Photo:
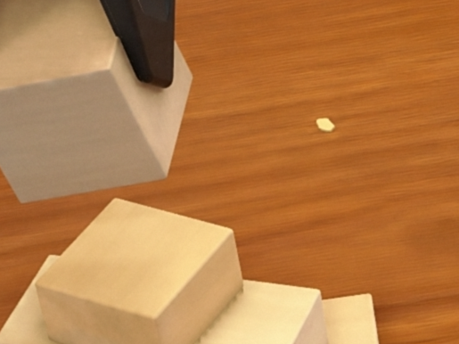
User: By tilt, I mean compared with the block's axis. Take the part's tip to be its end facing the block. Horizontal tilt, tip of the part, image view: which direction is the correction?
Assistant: Left
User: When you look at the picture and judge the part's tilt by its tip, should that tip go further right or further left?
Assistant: The tip should go further left.
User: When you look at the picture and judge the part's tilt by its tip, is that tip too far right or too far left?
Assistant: The tip is too far right.
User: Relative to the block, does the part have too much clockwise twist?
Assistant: No.
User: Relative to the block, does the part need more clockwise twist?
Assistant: Yes.
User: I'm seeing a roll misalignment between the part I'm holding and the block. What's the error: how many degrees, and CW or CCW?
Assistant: 21° CCW
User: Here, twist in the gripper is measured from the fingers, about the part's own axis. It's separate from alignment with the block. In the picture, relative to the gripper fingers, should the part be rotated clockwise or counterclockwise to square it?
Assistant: It should be rotated counterclockwise.
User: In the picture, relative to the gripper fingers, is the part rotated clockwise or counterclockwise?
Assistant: It's rotated clockwise.
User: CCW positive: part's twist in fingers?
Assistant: -2°
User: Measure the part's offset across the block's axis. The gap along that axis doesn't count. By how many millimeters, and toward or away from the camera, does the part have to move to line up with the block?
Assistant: 0.6 mm away from the camera.
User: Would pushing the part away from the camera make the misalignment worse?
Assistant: No
